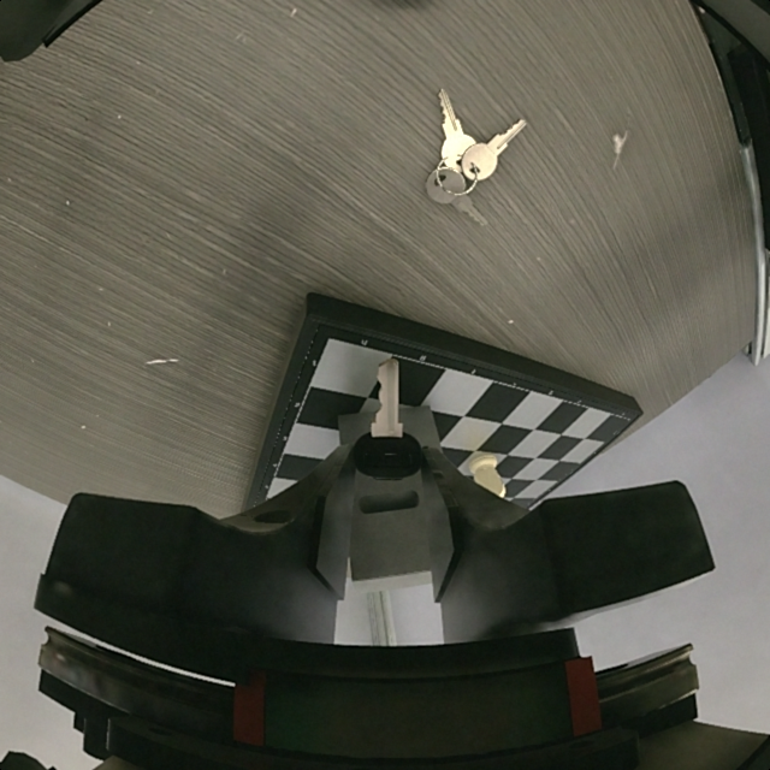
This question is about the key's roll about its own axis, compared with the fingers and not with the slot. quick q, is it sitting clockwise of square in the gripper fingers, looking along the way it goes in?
yes

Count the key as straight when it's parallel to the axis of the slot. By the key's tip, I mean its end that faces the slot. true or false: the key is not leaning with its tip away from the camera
true

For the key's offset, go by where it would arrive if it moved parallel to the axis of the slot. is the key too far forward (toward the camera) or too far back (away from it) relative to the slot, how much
too far forward, 8 mm

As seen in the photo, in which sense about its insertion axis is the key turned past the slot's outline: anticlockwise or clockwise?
clockwise

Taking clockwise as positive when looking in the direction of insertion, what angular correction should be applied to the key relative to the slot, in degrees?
-10°
